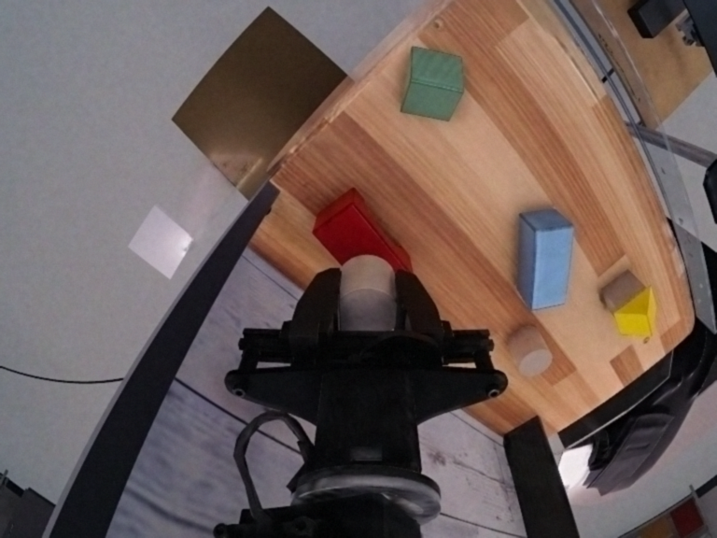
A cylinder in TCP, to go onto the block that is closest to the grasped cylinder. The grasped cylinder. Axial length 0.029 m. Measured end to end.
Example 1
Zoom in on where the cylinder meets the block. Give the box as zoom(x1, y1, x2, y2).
zoom(240, 130, 470, 360)
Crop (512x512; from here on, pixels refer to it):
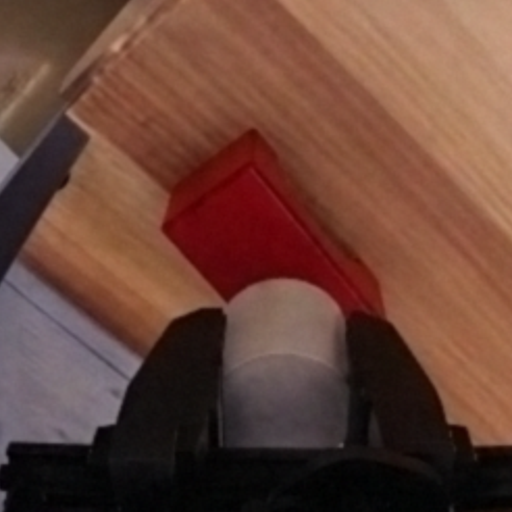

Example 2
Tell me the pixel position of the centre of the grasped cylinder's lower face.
(282, 333)

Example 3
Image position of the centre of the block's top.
(279, 283)

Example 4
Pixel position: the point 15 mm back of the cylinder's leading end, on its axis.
(282, 372)

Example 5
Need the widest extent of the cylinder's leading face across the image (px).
128

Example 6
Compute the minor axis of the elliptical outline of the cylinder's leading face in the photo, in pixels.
107

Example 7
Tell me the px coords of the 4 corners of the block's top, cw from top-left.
(157, 230), (251, 160), (392, 334), (302, 389)

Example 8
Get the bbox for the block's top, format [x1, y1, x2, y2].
[157, 160, 392, 389]

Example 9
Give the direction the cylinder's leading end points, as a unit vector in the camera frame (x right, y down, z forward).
[0.02, -0.51, 0.86]

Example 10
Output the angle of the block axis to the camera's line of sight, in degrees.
28

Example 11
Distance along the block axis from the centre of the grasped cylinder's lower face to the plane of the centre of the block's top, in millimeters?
28 mm

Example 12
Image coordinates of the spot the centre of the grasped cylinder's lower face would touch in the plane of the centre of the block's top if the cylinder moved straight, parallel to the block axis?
(281, 275)

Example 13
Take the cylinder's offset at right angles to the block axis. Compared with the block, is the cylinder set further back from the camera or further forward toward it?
Further forward

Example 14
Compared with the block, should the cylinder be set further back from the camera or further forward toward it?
Further back

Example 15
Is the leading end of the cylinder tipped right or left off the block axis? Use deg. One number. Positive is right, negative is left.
0

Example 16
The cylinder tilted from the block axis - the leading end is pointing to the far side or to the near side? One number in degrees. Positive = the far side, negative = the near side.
-1
